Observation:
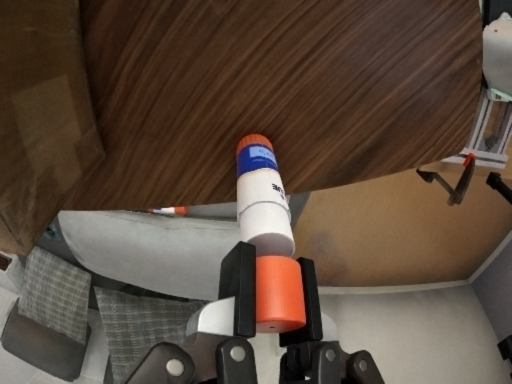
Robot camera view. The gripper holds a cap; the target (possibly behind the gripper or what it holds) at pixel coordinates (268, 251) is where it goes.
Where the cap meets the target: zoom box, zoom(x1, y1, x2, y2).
zoom(200, 210, 340, 350)
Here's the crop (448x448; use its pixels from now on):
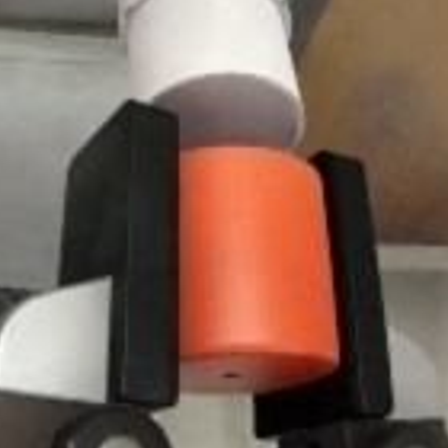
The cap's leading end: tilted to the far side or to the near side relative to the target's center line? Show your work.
If it were straight, the cap would be seen about 54° from end-on
It's seen about 65° from end-on
Its back end leans 65 - 54 = 11° to the far side, so its leading end points to the near side
Answer: Near side
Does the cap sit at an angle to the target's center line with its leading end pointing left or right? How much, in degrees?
4° right
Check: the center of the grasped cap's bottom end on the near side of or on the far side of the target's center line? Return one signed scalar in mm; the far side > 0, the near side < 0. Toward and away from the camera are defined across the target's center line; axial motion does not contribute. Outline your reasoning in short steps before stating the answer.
Leading end at (223, 191), target at (219, 133)
Gap along the axis ≈ 4.1 mm
Pushed straight on, it lands at (220, 168)
Its miss has a component of 35.2 px to the far side
Scale that way ≈ 4.6 px/mm
Offset = 35.2 / 4.6 = 7.7 mm
Answer: 7.7
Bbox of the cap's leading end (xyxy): [125, 145, 321, 229]
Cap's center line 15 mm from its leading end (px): (228, 295)
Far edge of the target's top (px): (226, 184)
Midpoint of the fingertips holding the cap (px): (215, 162)
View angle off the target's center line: 49°
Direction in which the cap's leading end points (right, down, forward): [-0.02, -0.72, 0.69]
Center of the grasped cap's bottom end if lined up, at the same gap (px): (222, 156)
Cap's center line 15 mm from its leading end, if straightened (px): (235, 285)
